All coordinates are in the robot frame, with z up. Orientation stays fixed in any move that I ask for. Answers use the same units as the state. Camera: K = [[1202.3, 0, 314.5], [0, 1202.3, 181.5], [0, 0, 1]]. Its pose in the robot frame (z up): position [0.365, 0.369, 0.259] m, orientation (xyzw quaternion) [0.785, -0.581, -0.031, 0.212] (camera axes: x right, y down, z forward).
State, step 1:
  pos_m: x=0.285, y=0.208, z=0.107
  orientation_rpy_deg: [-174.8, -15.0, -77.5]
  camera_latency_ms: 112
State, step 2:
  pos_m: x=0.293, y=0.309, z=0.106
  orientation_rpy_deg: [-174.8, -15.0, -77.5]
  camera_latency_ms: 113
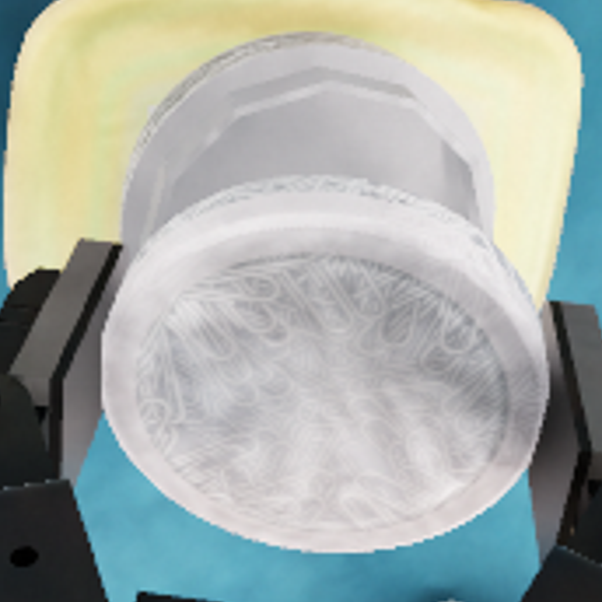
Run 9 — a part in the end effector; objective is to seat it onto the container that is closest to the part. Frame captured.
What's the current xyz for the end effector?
x=0.293, y=0.309, z=0.106
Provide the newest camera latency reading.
113 ms
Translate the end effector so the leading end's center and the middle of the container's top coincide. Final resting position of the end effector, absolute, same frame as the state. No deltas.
x=0.301, y=0.308, z=0.087
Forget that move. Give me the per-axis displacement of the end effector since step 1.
x=0.008, y=0.101, z=-0.001
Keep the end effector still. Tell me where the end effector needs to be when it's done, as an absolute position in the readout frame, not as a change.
x=0.293, y=0.309, z=0.106
